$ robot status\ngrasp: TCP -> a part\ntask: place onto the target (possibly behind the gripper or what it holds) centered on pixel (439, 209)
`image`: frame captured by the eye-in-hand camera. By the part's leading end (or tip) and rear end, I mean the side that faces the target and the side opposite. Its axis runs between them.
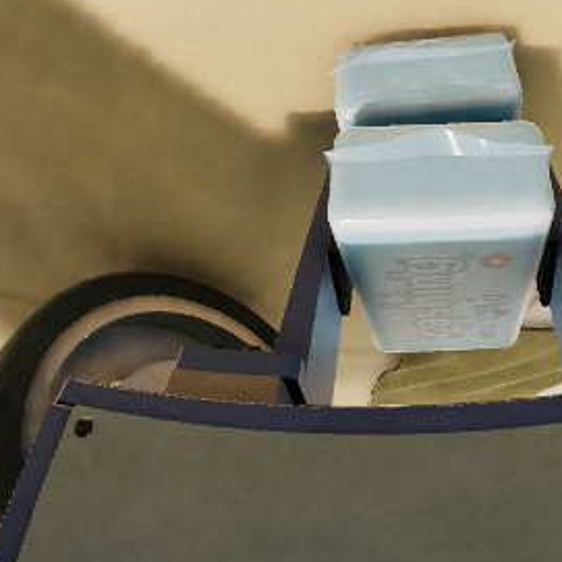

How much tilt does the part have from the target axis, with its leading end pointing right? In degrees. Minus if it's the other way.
4
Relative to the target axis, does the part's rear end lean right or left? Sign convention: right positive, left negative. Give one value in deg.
-4
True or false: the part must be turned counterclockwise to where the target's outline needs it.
True
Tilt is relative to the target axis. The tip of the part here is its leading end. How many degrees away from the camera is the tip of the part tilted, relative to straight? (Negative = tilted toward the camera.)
-4°
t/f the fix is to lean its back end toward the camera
true
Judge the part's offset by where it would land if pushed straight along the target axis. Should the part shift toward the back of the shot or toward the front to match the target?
Toward the back
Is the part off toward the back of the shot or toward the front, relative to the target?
Toward the front
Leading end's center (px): [440, 219]
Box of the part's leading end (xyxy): [338, 116, 535, 283]
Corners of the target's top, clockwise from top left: [338, 114], [520, 94], [507, 271], [384, 286]
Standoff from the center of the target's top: 5.8 mm
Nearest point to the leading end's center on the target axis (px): [441, 224]
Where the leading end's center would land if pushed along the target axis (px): [438, 204]
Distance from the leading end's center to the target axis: 3.1 mm
